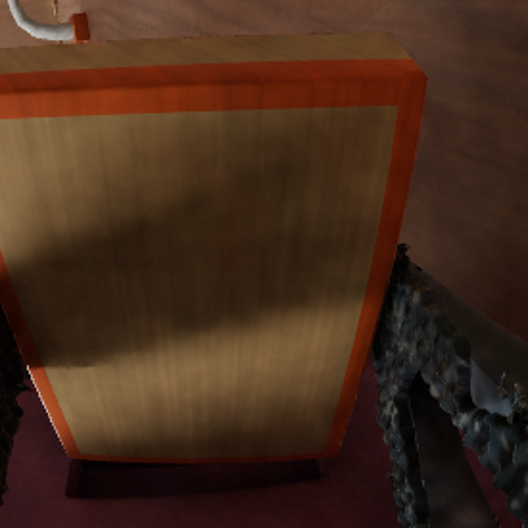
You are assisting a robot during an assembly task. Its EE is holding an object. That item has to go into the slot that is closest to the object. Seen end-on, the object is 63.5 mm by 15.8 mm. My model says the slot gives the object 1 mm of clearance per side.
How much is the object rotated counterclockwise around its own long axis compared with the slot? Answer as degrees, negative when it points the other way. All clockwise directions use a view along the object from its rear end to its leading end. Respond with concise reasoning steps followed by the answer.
Across its leading end, its midline runs from [72, 432] to [334, 430]
Matched to the slot, that would run from [71, 441] to [332, 421]
So it's rolled about 5° clockwise
=> -5
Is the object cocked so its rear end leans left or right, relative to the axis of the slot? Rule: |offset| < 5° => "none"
none
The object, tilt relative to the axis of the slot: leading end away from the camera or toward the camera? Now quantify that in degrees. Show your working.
If it were straight, the object would be seen about 41° from end-on
It's seen about 29° from end-on
Its rear end leans 41 - 29 = 12° toward the camera, so its leading end points away from the camera
=> away, 12°
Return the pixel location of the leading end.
[202, 436]
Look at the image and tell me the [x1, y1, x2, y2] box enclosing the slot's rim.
[64, 427, 330, 498]
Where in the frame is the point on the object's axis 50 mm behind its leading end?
[192, 301]
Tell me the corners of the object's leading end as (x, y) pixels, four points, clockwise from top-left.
[77, 406], [329, 404], [338, 458], [67, 460]
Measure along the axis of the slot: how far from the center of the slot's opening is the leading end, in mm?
12.3 mm
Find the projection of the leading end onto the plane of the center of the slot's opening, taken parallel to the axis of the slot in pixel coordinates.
[205, 467]
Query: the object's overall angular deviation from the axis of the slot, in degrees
13°
